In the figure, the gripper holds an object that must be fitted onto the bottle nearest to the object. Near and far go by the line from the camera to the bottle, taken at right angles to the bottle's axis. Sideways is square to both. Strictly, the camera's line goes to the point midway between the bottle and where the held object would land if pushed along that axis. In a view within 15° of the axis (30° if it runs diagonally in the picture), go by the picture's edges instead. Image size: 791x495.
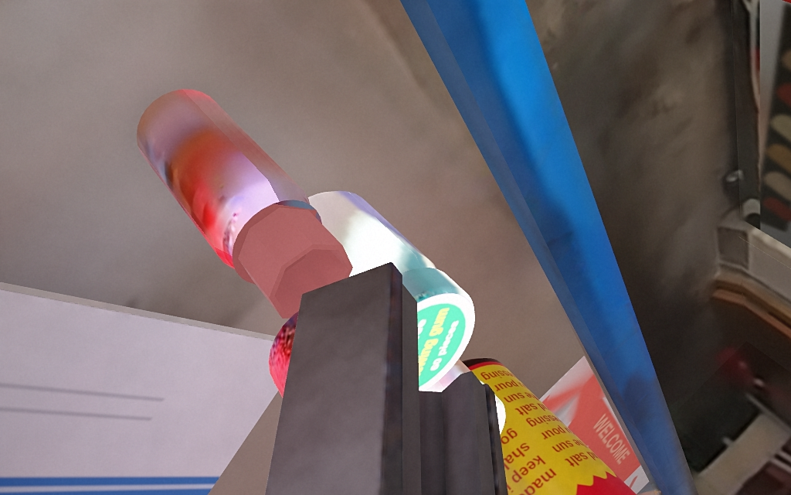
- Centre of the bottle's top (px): (312, 282)
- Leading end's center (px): (328, 348)
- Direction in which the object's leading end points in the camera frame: [-0.45, -0.45, 0.77]
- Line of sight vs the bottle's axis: 49 degrees
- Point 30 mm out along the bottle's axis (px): (378, 358)
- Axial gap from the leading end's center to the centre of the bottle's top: 1.85 cm
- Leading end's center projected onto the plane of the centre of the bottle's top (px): (290, 301)
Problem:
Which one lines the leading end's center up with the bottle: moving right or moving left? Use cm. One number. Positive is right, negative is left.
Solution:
+0.71
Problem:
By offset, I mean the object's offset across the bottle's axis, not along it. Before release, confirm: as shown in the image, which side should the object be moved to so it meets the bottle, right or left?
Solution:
Right
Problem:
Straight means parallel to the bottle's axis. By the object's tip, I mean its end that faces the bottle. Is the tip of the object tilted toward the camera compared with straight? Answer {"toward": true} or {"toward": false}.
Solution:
{"toward": false}
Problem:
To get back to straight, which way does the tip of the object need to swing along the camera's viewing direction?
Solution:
Toward the camera
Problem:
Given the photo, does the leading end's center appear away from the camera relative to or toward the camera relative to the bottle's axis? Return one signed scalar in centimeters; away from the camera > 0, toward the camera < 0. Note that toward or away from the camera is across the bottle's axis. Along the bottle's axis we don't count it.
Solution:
+0.03
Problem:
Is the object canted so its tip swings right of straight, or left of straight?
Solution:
Right
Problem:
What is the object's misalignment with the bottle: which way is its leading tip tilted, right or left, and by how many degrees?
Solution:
Right, 3 degrees
